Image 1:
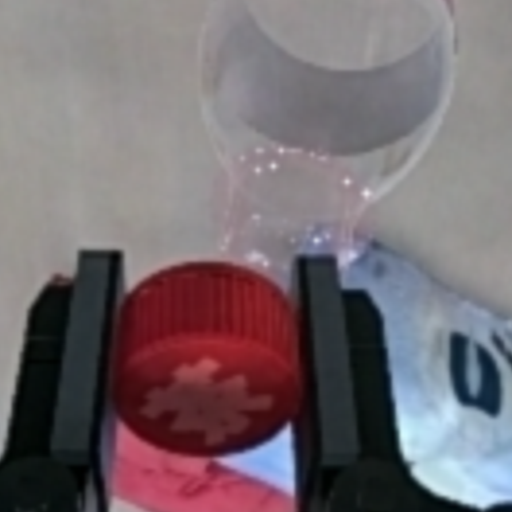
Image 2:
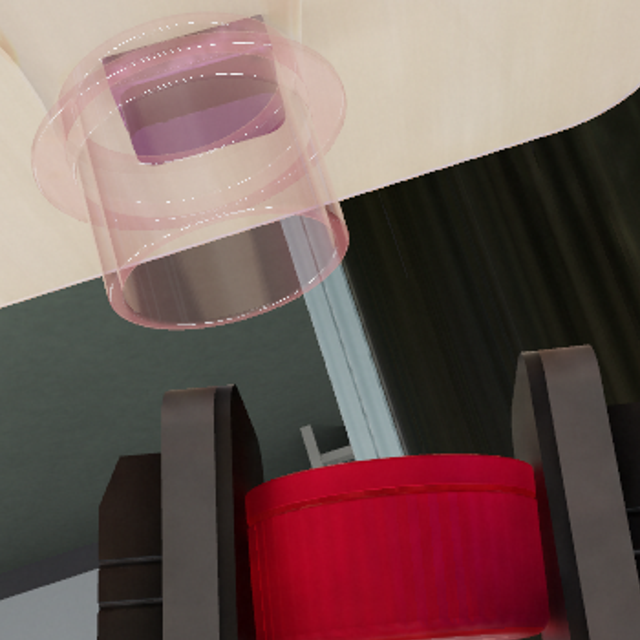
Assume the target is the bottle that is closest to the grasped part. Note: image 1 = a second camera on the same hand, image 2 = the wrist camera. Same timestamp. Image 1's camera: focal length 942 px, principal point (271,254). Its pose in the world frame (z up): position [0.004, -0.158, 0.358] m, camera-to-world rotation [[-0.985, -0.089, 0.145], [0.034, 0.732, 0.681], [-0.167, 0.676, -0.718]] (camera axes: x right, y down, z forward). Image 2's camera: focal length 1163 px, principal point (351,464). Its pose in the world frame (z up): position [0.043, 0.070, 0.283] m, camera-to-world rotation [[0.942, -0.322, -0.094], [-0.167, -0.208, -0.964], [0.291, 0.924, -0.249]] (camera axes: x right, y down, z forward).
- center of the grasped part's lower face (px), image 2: (389,486)
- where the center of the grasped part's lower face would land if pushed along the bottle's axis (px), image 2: (321,276)
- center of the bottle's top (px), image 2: (231,274)
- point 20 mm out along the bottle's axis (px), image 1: (261,346)
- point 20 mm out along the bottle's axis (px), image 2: (286,458)
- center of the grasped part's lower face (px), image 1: (207,327)

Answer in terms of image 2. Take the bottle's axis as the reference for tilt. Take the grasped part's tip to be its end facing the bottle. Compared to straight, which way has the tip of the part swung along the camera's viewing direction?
Toward the camera

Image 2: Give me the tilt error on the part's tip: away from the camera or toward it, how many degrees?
Toward the camera, 3°
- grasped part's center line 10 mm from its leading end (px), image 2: (398,585)
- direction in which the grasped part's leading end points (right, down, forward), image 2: [-0.09, -0.98, 0.20]
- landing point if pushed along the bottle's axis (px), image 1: (235,230)
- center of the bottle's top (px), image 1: (280,266)
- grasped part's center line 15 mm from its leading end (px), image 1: (206,398)

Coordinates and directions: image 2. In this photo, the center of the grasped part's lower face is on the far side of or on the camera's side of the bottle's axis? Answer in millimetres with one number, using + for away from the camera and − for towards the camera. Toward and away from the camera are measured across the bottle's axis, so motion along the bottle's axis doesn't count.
7.1

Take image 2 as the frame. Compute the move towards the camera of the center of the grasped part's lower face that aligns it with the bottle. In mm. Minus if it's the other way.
7.1
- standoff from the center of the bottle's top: 24.0 mm
